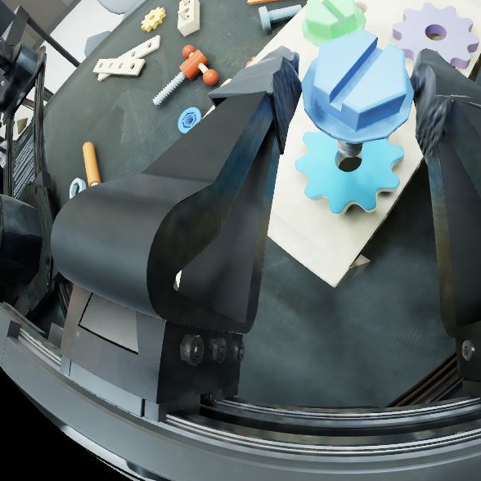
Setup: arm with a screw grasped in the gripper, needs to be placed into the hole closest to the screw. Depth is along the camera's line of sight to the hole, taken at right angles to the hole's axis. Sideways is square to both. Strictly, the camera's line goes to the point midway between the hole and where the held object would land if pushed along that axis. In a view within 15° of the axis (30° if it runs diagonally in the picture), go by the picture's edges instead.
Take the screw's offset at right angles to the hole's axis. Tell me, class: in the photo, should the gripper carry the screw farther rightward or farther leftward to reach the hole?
It should carry it farther leftward.

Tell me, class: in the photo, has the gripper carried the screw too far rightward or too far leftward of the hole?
It has carried it too far rightward.

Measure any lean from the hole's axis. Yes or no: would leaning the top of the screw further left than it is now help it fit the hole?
yes
